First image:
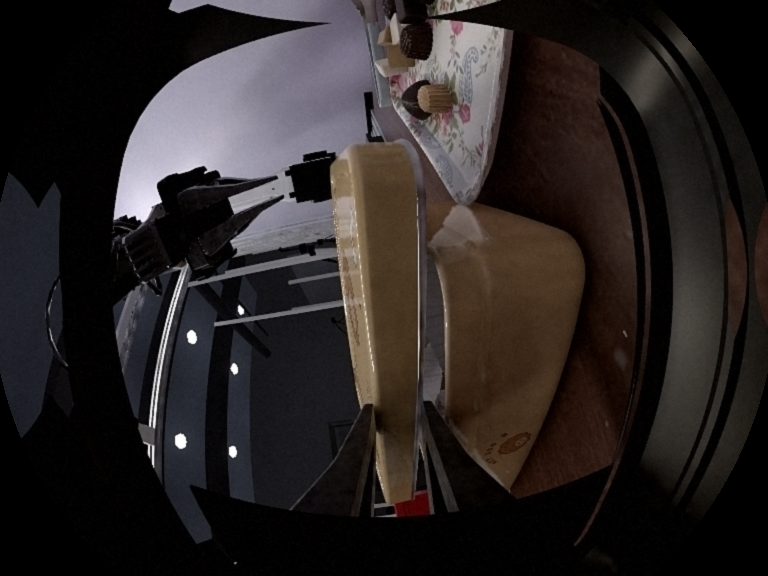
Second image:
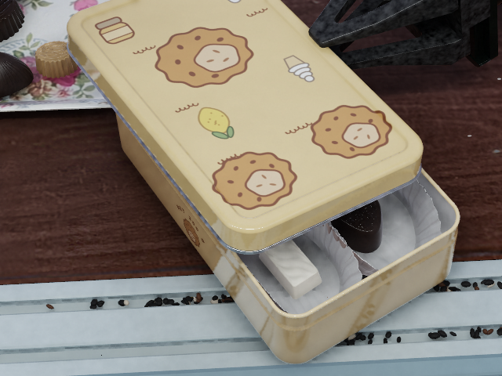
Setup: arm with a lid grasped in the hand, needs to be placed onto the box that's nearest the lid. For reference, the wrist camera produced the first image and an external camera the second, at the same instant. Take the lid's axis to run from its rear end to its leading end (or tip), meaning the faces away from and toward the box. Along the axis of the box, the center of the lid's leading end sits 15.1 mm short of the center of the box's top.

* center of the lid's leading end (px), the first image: [384, 340]
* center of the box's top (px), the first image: [417, 382]
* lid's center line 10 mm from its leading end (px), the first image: [366, 344]
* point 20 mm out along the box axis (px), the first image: [384, 389]
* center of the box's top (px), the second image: [279, 149]
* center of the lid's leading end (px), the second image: [236, 103]
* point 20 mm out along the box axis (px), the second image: [278, 126]
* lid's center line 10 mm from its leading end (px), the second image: [237, 90]
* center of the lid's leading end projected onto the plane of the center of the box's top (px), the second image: [237, 121]
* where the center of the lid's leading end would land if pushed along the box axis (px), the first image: [411, 335]
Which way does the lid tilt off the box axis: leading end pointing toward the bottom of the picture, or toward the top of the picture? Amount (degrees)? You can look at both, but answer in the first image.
1 degree up
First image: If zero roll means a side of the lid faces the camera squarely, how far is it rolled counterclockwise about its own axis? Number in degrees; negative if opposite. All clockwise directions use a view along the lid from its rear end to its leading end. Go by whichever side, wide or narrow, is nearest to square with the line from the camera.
-36
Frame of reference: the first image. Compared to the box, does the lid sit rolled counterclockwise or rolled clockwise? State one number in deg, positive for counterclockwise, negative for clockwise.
0
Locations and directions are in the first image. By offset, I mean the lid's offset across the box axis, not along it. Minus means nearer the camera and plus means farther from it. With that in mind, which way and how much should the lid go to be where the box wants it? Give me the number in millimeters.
+12.8 mm
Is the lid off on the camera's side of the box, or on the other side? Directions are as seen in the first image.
the camera's side
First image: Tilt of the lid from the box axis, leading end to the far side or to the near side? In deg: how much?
8 degrees to the far side
